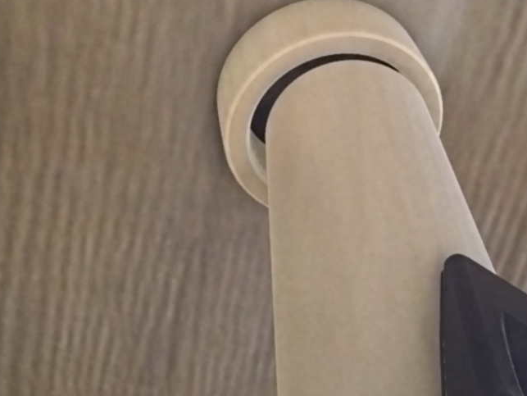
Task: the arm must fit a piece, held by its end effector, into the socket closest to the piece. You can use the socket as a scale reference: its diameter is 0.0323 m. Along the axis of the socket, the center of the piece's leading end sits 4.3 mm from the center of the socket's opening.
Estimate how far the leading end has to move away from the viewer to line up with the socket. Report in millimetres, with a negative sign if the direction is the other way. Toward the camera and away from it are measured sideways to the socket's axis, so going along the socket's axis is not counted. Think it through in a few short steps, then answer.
Leading end at [348, 134], socket at [338, 133]
Gap along the axis ≈ 4.3 mm
Pushed straight in, it lands at [343, 121]
Its miss has a component of 9.0 px toward the viewer
Scale that way ≈ 4.33 px/mm
Offset = 9.0 / 4.33 = 2.1 mm
So: 2.1
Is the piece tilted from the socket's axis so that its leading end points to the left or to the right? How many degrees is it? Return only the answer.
Right, 5°
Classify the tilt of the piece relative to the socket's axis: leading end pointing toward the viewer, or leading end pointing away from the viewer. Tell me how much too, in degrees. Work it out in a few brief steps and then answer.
If it were straight, the piece would be seen about 37° from end-on
It's seen about 31° from end-on
Its back end leans 37 - 31 = 6° toward the viewer, so its leading end points away from the viewer
So: Away, 6°
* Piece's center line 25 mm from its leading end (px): [367, 217]
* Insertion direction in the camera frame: [-0.25, -0.50, 0.83]
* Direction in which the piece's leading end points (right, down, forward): [-0.14, -0.45, 0.88]
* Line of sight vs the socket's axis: 37°
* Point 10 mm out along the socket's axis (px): [350, 164]
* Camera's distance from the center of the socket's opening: 15.2 cm
